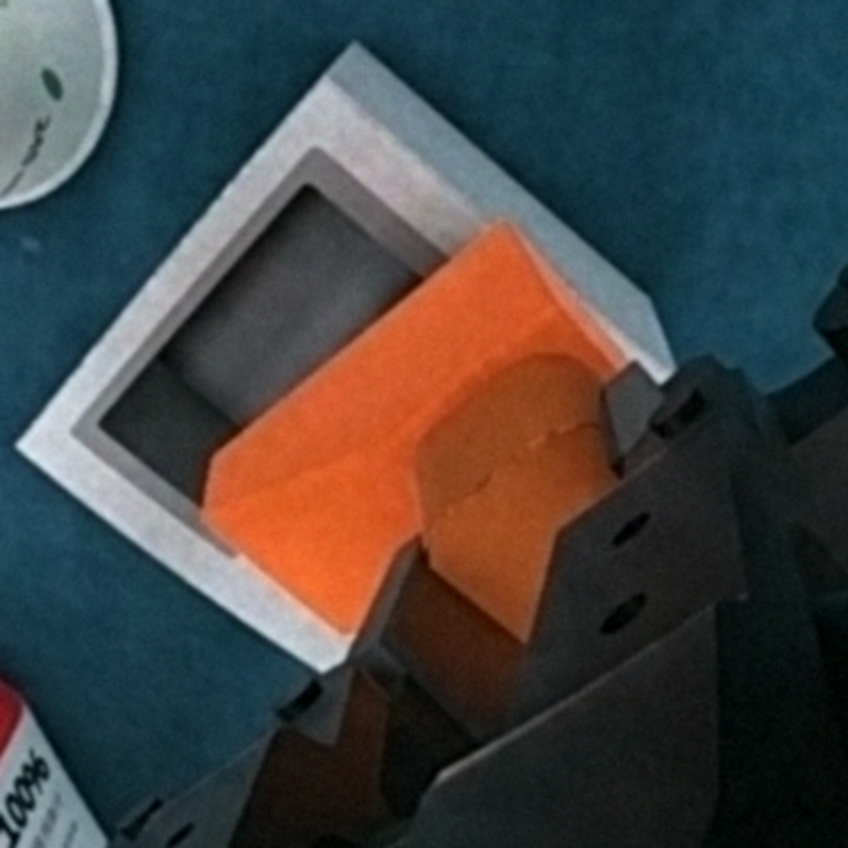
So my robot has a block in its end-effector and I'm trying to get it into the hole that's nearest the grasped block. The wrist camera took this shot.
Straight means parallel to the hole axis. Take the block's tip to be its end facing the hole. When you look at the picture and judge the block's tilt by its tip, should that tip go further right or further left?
The tip should go further right.
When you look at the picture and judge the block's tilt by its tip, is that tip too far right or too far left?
The tip is too far left.
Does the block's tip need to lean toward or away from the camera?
It needs to lean toward the camera.
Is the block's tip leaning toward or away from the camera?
It's leaning away from the camera.
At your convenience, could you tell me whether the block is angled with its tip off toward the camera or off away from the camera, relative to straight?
Away
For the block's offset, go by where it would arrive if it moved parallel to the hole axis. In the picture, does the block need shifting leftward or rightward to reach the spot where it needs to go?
It needs shifting leftward.
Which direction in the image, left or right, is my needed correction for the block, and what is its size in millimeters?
Left, 26 mm
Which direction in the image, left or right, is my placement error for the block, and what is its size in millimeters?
Right, 26 mm
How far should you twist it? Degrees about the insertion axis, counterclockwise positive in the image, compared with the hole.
+8
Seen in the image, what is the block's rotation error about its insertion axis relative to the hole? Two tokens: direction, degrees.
clockwise 8
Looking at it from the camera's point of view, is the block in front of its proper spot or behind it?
front
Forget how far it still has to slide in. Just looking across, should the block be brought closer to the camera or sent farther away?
farther away
